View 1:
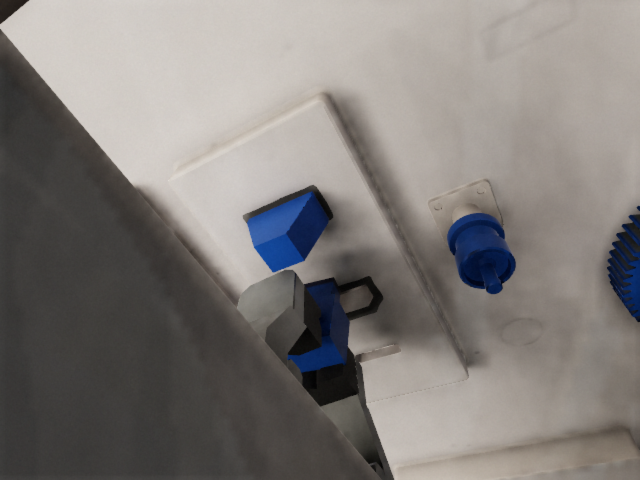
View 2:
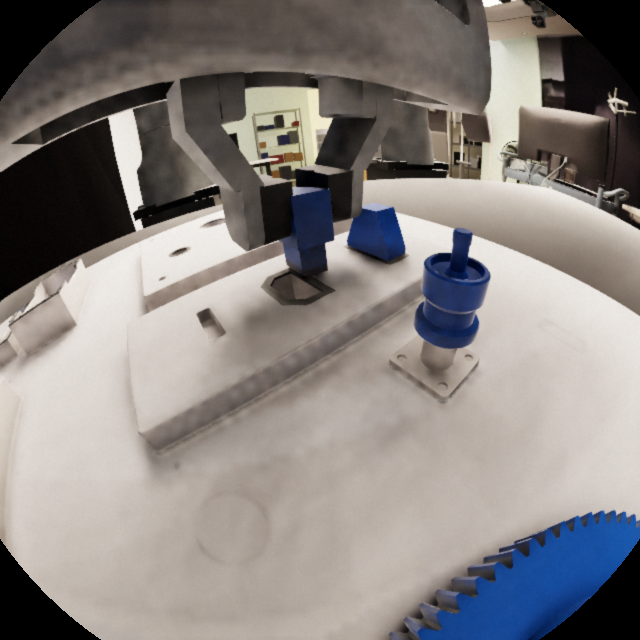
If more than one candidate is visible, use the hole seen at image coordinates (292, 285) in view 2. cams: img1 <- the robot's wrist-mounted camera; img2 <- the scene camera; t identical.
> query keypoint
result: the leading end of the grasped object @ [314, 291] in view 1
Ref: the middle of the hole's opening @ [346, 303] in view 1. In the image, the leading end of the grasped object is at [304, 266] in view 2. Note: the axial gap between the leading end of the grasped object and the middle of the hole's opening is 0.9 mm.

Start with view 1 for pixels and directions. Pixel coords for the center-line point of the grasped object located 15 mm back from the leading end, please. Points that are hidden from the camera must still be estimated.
[308, 326]

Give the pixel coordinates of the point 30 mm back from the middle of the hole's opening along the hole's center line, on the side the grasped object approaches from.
[342, 380]

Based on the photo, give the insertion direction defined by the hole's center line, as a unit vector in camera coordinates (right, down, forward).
[0.08, -0.58, 0.81]

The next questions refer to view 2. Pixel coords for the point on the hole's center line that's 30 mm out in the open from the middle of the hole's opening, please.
[276, 188]

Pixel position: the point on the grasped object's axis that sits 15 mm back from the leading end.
[298, 224]

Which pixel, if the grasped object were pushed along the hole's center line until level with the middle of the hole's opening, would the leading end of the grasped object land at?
[305, 268]

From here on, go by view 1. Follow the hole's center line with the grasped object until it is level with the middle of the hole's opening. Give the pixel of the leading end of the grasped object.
[315, 290]

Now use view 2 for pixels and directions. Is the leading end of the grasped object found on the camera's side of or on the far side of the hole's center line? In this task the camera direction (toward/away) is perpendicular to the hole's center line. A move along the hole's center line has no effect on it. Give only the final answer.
far side

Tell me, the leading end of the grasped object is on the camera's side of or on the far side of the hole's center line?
far side

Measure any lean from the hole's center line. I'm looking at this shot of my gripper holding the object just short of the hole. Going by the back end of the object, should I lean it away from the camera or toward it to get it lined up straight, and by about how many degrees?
Toward the camera, 2.2°

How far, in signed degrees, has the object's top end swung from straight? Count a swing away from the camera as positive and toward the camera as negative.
+2.2°
